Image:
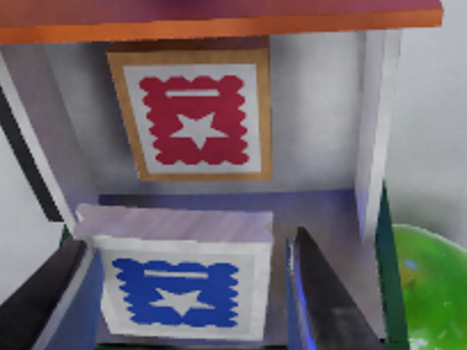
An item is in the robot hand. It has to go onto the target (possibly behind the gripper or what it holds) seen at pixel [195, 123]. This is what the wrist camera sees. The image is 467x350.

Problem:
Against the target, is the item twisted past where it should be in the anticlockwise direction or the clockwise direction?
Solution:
clockwise

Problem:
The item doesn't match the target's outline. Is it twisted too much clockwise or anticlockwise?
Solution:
clockwise

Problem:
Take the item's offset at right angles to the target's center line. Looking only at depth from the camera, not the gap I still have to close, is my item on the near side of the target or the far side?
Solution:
It's on the far side.
